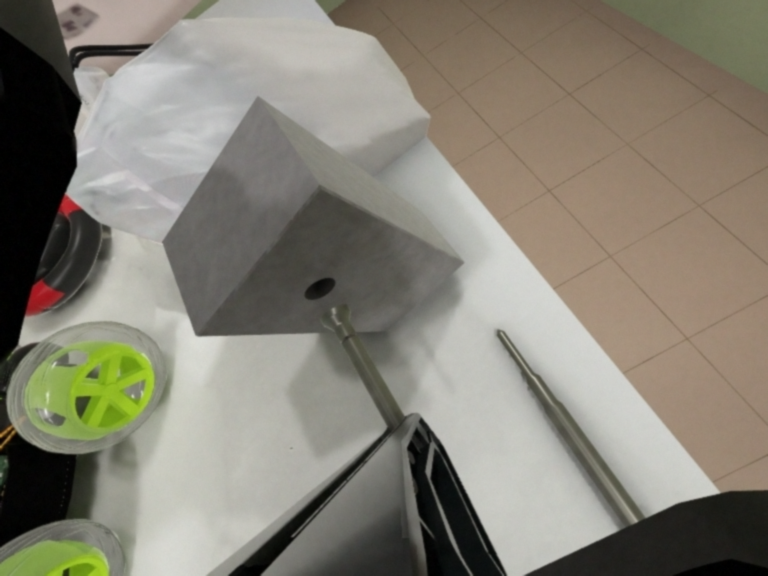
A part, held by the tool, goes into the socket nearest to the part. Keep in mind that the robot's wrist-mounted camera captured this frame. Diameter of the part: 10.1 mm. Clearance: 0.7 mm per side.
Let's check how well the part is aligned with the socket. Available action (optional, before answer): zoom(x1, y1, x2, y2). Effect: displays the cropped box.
zoom(260, 220, 430, 390)
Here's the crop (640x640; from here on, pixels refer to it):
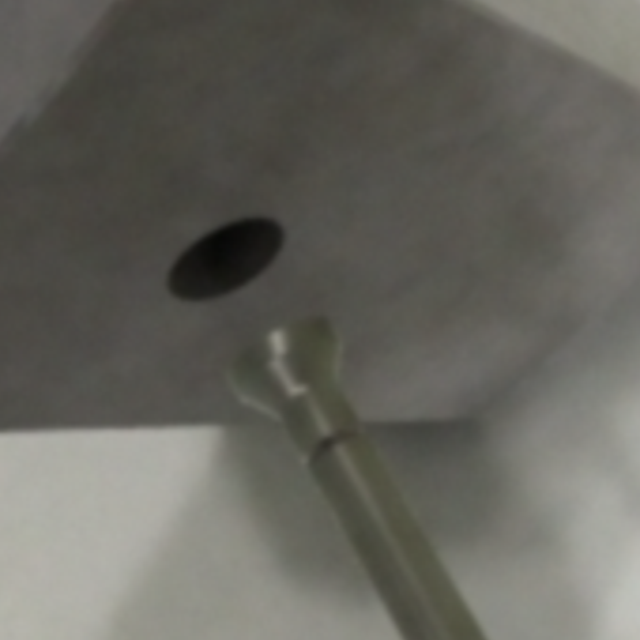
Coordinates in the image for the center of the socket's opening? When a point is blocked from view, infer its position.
(227, 260)
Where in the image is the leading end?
(276, 344)
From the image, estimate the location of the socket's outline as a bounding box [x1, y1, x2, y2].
[167, 217, 284, 301]
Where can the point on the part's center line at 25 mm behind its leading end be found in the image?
(421, 598)
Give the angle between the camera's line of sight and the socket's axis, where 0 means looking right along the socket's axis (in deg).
61°
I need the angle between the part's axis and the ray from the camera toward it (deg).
73°
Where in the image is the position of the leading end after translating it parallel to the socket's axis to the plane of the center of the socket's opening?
(227, 260)
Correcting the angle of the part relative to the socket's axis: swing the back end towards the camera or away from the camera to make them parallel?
Towards
